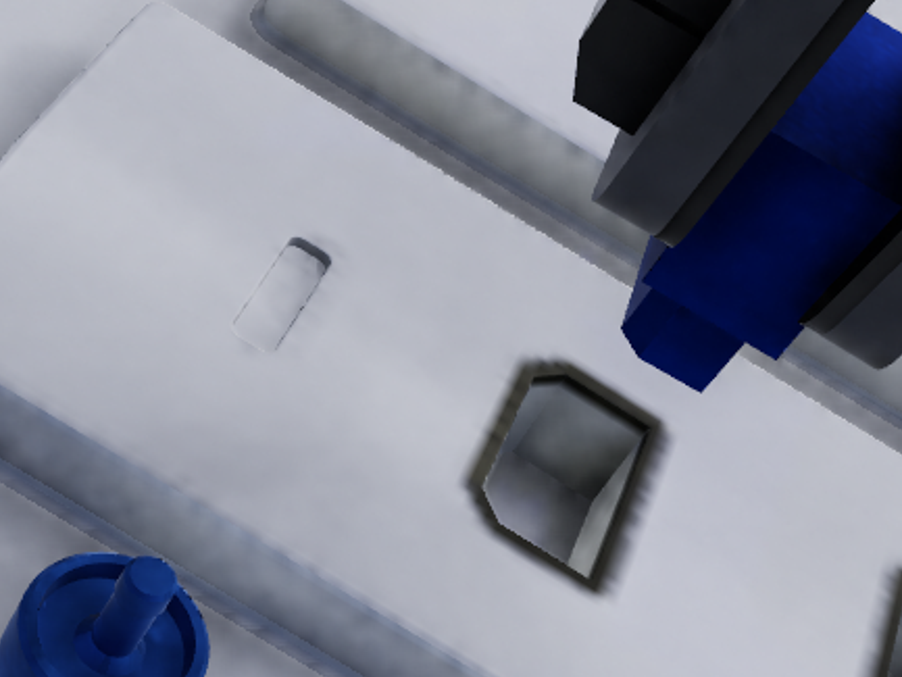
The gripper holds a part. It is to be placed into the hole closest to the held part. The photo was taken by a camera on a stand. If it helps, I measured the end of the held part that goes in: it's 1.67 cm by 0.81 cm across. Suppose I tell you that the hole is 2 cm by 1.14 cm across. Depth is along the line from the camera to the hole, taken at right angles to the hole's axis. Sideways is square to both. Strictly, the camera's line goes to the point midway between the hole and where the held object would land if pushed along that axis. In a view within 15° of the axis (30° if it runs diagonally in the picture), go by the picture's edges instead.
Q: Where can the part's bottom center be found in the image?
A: (677, 304)
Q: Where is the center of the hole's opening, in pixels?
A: (566, 464)
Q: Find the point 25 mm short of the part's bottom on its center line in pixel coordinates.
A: (844, 91)
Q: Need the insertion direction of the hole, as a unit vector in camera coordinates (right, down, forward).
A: [-0.41, 0.64, 0.65]
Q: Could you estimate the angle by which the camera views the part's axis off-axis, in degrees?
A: 52 deg
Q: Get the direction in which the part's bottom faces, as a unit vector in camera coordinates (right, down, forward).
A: [-0.42, 0.63, 0.65]
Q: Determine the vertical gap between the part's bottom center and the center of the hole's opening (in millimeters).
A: 19 mm
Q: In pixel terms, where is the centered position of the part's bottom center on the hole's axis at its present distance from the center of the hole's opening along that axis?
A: (673, 325)
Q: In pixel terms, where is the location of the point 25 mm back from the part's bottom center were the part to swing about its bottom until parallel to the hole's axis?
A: (841, 89)
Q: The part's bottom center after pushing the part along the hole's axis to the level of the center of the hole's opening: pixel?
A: (570, 443)
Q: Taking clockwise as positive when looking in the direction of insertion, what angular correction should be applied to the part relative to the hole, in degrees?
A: 4°
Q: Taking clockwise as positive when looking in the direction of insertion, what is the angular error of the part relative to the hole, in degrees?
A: -4°
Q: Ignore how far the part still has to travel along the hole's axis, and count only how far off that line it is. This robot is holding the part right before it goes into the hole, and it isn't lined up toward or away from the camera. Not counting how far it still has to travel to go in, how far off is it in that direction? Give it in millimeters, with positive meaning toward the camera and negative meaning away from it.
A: -2 mm
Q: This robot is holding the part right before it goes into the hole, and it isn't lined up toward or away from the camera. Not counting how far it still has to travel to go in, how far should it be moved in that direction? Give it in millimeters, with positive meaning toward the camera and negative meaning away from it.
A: +2 mm
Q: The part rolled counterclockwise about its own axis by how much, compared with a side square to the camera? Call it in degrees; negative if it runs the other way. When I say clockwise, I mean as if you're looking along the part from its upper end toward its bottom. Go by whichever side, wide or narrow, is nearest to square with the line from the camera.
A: 14
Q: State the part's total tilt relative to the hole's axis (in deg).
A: 1 deg
